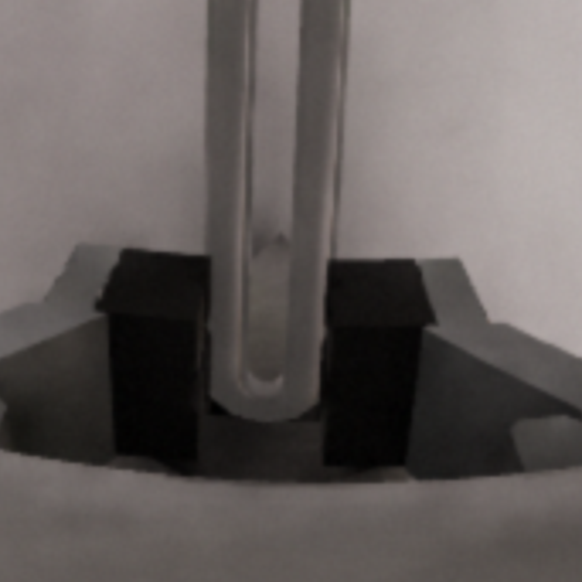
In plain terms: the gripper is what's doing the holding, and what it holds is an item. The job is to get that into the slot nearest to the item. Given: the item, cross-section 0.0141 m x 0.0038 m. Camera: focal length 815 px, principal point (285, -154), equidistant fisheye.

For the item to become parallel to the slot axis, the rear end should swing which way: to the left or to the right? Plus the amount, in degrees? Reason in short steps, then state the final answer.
Leading end at (264, 416)
50 mm back along its center line: (278, 24)
If it were straight, that would be at (281, 15)
The difference has a component of 3.1 px to the left
At about 9.72 px/mm, that's 3.1 / 9.72 = 0.3 mm
Its rear end leans asin(0.3 / 50) = 0° that way
Answer: 0°

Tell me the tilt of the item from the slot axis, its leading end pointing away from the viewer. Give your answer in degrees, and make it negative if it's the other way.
6

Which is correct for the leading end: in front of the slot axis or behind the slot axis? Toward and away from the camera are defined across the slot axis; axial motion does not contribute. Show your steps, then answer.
Leading end at (264, 416), slot at (262, 407)
Gap along the axis ≈ 0.4 mm
Pushed straight in, it lands at (263, 419)
Its miss has a component of 11.6 px toward the viewer
Scale that way ≈ 4.29 px/mm
Offset = 11.6 / 4.29 = 2.7 mm
Answer: in front

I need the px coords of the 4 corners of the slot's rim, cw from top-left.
(201, 391), (326, 399), (327, 422), (196, 413)

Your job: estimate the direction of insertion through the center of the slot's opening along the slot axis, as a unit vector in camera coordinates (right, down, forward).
[-0.04, 0.99, -0.10]

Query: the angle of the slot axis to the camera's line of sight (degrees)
56°

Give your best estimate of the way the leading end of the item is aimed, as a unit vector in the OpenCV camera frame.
[-0.04, 1.00, 0.01]

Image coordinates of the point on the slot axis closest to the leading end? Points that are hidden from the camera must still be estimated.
(263, 405)
